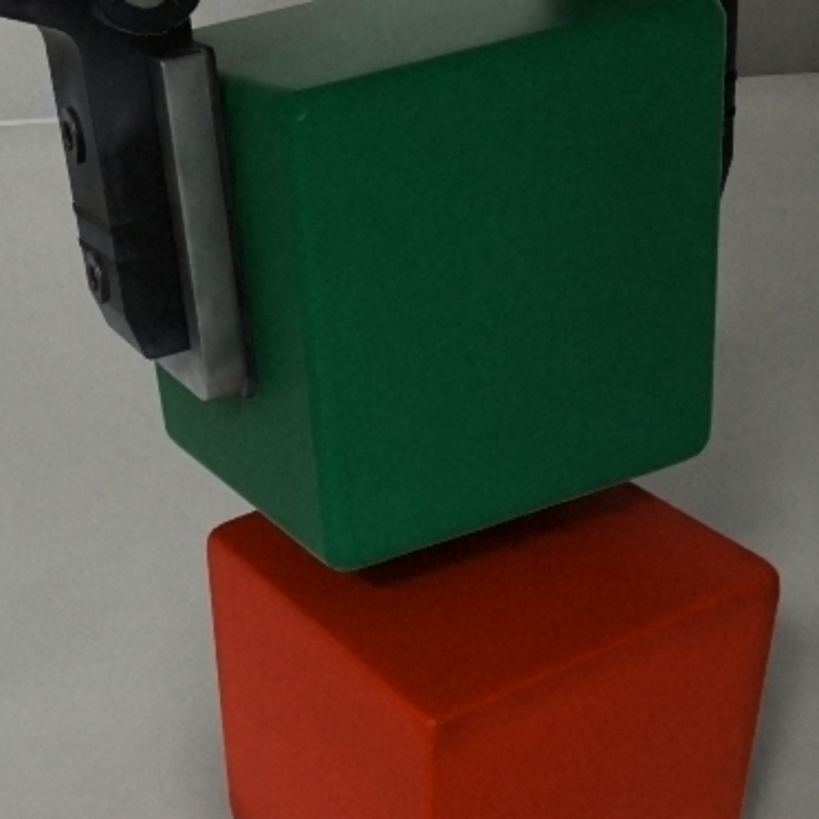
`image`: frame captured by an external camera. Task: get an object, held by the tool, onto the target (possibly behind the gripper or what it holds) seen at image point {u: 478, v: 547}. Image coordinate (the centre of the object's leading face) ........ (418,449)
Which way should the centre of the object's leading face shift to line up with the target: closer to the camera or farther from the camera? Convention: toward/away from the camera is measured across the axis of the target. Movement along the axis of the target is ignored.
Closer
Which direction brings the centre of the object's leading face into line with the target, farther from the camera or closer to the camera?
Closer
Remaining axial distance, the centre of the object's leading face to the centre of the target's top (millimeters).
6.4 mm
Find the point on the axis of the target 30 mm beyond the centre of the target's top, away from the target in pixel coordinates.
(484,312)
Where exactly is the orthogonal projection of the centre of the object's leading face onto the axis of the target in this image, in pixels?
(479,500)
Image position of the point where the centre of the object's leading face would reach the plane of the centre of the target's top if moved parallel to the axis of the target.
(418,494)
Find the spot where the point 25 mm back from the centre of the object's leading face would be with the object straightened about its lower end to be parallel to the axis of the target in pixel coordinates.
(419,257)
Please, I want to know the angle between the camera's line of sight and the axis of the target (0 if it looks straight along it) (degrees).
57
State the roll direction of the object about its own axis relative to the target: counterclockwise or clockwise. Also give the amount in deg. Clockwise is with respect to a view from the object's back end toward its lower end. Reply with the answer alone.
5° clockwise
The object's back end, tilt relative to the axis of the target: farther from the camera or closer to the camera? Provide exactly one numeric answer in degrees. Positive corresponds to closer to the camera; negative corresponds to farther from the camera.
-6
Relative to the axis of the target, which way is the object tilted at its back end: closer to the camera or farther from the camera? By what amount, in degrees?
6° farther
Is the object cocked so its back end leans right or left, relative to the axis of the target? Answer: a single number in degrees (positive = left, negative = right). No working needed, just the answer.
3
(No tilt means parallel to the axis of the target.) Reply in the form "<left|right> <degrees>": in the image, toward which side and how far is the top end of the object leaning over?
left 3
